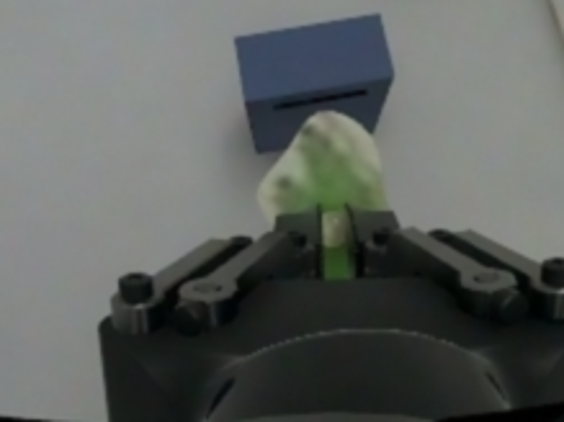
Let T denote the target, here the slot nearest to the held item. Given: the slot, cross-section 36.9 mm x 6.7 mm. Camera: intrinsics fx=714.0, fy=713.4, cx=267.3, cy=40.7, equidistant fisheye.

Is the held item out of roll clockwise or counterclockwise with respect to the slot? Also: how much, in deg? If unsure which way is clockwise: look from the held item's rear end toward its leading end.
11 degrees counterclockwise
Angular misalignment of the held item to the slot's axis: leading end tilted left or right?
Right
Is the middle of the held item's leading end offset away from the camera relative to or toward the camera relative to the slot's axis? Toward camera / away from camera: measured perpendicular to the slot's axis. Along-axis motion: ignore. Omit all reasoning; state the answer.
Toward
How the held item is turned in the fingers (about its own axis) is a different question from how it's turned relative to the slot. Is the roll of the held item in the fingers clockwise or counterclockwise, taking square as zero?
Counterclockwise
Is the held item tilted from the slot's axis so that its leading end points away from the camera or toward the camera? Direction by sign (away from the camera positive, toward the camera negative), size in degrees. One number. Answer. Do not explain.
-11
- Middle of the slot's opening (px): (321, 99)
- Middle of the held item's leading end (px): (325, 111)
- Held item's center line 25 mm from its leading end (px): (332, 183)
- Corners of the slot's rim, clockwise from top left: (272, 105), (369, 88), (368, 94), (273, 110)
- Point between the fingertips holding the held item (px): (331, 211)
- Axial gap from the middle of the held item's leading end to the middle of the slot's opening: 10.6 mm
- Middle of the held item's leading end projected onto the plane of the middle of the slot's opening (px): (320, 83)
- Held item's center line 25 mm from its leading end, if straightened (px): (339, 181)
